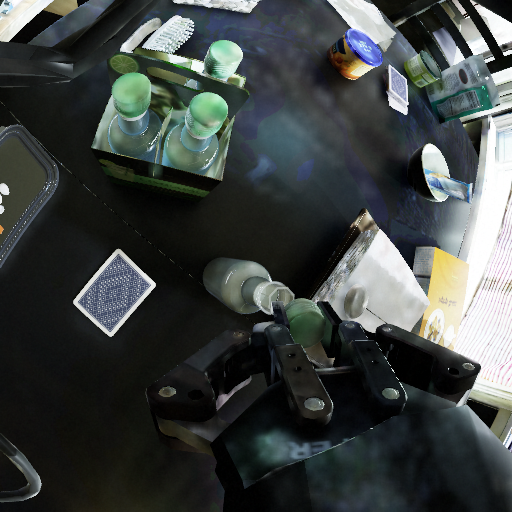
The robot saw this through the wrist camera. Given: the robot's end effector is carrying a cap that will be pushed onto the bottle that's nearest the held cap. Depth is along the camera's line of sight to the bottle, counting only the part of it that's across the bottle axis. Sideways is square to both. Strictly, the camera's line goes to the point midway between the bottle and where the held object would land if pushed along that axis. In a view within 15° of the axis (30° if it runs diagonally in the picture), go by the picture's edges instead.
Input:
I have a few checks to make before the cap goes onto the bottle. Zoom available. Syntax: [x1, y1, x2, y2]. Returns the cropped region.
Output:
[250, 260, 360, 370]
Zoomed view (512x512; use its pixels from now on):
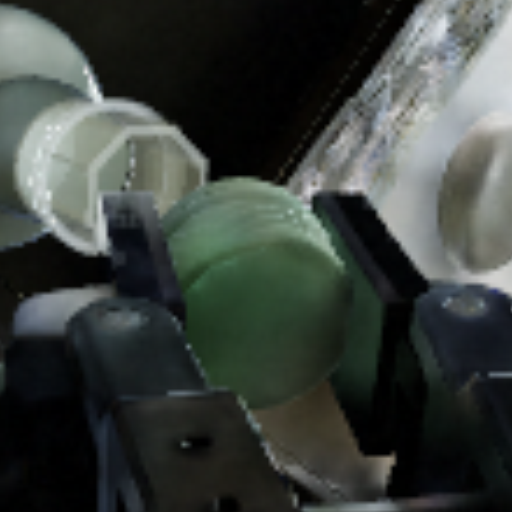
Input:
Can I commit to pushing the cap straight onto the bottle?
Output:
Not yet. Tilt the cap's tail end 18.5° toward the top of the picture and 14.3° away from the viewer, pivoting on its leading end. Shift the cap 4.3 mm toward the top of the picture and 9.7 mm toward the viewer. Then slide it straight on.
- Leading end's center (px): (232, 261)
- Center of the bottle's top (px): (147, 192)
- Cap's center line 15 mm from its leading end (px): (253, 311)
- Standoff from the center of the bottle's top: 12.4 mm
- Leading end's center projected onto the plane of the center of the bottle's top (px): (188, 242)
